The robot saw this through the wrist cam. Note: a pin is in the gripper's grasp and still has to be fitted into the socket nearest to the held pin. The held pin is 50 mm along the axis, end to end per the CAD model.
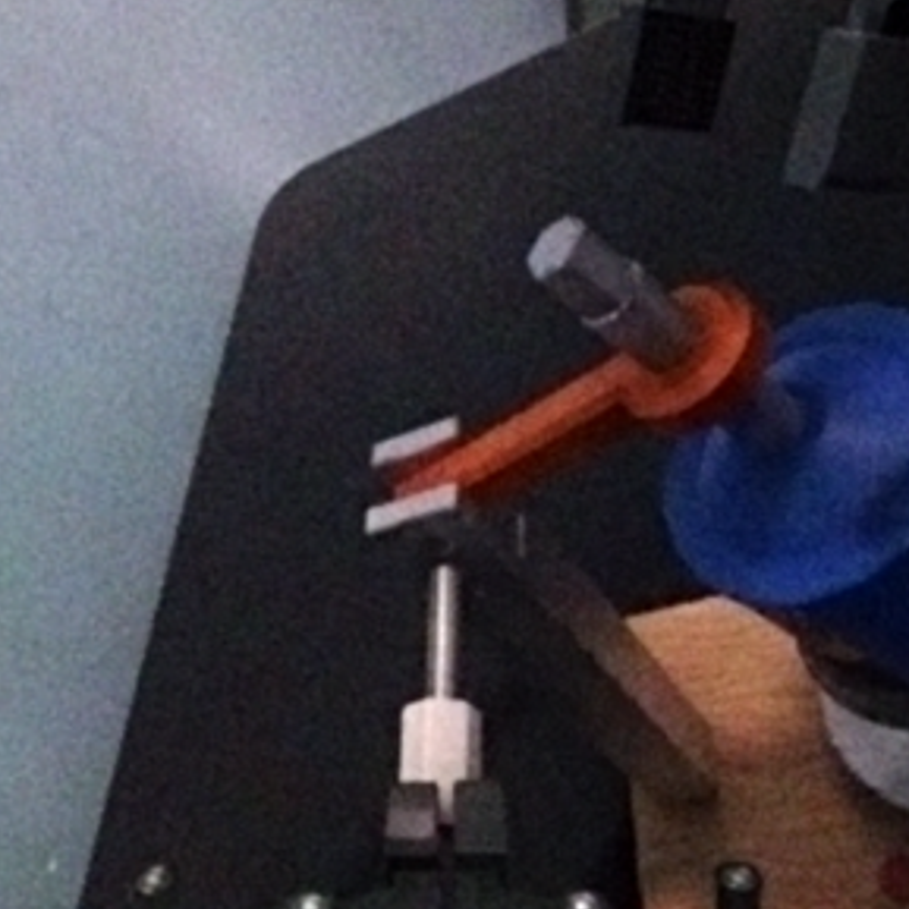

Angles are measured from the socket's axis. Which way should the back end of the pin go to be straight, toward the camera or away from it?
Toward the camera, by 8°.
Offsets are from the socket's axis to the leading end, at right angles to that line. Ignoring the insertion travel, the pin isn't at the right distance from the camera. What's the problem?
It's too far from the camera.
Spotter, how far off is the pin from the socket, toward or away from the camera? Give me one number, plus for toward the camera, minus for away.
-4 mm
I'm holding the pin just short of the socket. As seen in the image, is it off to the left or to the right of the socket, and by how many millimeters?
To the right, 2 mm
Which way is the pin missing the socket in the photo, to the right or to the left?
It's missing it to the right.
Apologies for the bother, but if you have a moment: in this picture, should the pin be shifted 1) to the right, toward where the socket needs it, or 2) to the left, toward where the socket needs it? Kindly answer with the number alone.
2
